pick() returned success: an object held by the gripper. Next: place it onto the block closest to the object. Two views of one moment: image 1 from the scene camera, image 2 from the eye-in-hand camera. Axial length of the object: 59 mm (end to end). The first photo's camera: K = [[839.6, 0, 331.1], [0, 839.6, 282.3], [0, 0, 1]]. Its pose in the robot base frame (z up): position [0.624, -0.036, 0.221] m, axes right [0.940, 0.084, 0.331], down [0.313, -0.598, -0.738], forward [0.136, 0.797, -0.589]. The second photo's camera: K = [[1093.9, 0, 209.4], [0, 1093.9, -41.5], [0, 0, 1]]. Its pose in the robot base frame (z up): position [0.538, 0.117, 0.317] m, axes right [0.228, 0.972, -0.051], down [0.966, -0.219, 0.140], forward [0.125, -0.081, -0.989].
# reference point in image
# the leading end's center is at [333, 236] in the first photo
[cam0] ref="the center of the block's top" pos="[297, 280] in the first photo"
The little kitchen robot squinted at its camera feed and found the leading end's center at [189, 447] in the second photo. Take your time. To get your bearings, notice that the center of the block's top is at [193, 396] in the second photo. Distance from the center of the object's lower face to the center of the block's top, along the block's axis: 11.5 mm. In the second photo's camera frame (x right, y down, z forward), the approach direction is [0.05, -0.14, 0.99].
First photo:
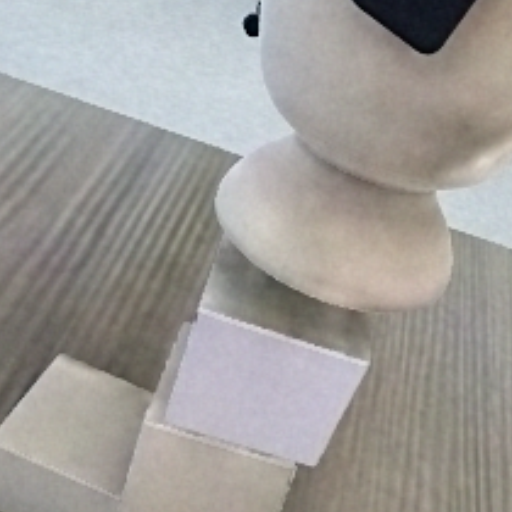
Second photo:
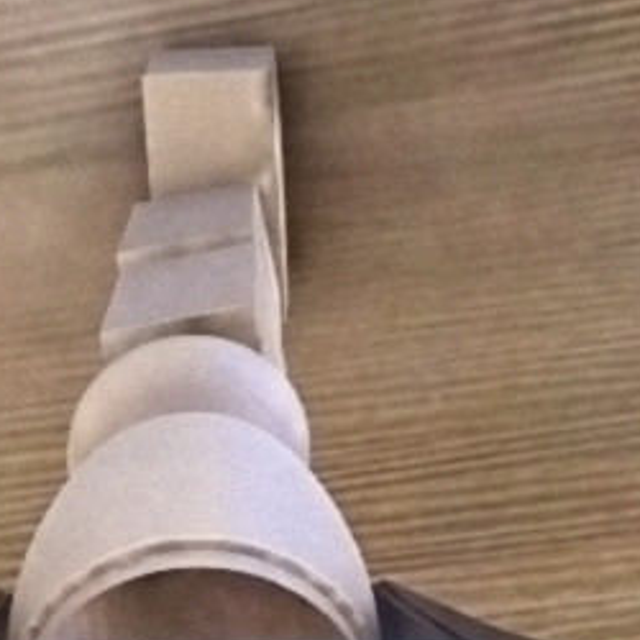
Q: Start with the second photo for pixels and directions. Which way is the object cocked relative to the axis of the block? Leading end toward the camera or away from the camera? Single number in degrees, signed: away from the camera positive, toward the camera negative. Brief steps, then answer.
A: Leading end at [189, 447]
30 mm back along its center line: [191, 565]
If it were straight, that would be at [174, 569]
The difference has a component of 5.7 px toward the camera
At about 6.35 px/mm, that's 5.7 / 6.35 = 0.9 mm
Its rear end leans asin(0.9 / 30) = 2° that way, so its leading end points away from the camera
=> 2
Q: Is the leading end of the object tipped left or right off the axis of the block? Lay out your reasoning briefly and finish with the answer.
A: Leading end at [189, 447]
30 mm back along its center line: [191, 565]
If it were straight, that would be at [174, 569]
The difference has a component of 16.8 px right
At about 6.99 px/mm, that's 16.8 / 6.99 = 2.4 mm
Its rear end leans asin(2.4 / 30) = 5° that way, so its leading end points left
=> Left
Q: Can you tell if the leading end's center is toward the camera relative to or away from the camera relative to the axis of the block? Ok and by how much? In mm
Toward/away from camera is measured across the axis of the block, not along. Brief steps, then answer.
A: The second photo: leading end at [189, 447], block at [193, 396]
The first photo: leading end at [333, 236], block at [297, 280]
Let g be the gap along the axis, d the offset away from the second photo's camera, and s the offset to the right in the second photo
s ≈ 0.4 mm
In the second photo it looks 8.0 mm out along the axis: 0.5 g + 0.87 d = 8.0
In the first photo it looks 9.1 mm out along the axis: 0.8 g - 0.13 d + 0.58 s = 9.1
Solving: g = 11.5 mm, d = 2.6 mm
=> Away, 2.6 mm
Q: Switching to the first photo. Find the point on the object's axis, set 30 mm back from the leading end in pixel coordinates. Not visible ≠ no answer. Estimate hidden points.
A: [401, 71]
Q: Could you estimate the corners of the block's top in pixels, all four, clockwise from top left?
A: [231, 208], [380, 259], [373, 362], [198, 306]
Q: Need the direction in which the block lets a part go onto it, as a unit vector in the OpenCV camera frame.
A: [-0.33, 0.74, 0.59]
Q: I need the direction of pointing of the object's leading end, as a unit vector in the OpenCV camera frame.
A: [-0.34, 0.79, 0.52]
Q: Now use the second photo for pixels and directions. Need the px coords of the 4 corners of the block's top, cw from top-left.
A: [95, 336], [253, 304], [290, 456], [134, 485]
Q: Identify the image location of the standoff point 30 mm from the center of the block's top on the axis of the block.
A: [180, 501]
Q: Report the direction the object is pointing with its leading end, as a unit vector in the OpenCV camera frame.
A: [-0.03, -0.12, 0.99]
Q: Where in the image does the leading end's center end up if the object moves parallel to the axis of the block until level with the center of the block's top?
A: [193, 410]
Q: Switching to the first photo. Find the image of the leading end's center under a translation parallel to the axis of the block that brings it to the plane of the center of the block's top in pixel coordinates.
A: [311, 287]
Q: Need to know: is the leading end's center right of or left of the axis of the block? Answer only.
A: Right
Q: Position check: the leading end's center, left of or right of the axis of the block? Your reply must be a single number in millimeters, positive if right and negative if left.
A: 2.6
